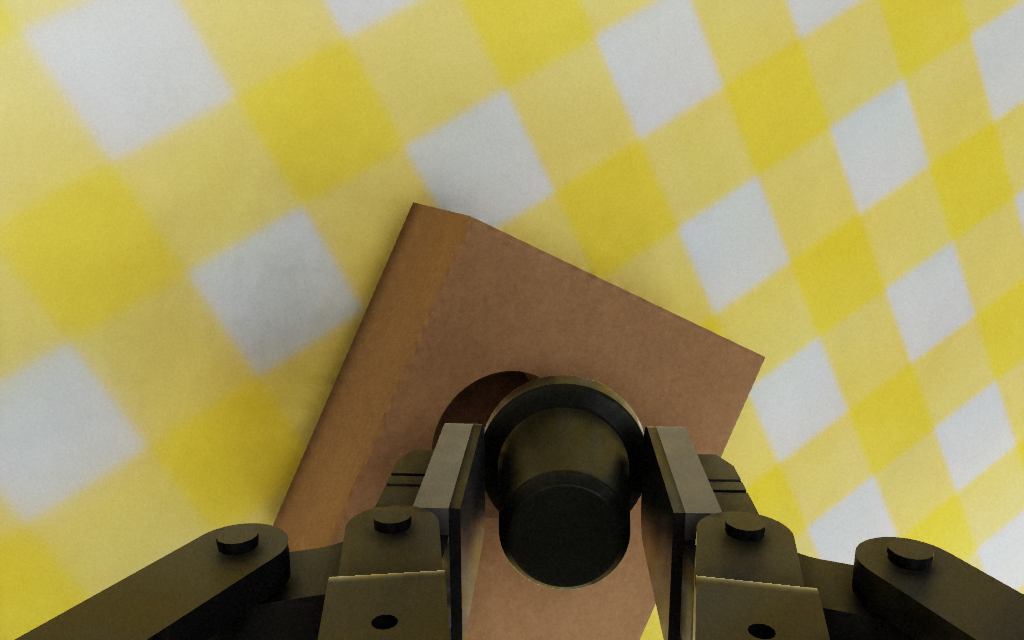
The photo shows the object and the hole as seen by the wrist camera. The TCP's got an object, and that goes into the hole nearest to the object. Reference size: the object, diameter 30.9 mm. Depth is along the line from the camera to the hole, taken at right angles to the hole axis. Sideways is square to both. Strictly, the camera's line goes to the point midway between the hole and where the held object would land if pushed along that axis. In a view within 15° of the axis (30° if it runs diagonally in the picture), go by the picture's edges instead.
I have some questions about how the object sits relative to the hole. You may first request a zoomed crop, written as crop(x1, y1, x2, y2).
crop(350, 90, 860, 600)
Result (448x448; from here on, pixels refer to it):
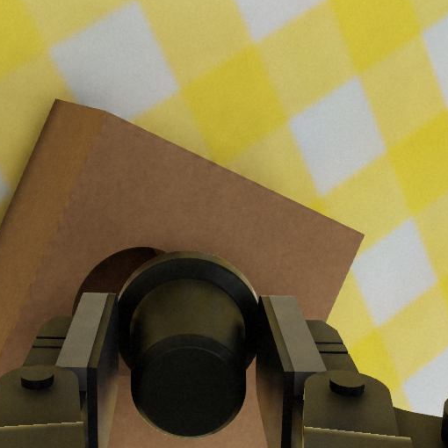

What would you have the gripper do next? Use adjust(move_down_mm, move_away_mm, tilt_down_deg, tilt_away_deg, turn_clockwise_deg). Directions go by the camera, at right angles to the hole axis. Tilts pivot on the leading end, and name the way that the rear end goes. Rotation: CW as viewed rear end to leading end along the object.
adjust(6.3, 0.0, -19, 19, 0)
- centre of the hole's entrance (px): (136,312)
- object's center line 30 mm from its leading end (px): (188,383)
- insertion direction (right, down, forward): [-0.39, -0.19, 0.90]
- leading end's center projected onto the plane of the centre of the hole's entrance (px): (152,291)
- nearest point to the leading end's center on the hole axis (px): (169,340)
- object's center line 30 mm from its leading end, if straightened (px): (261,370)
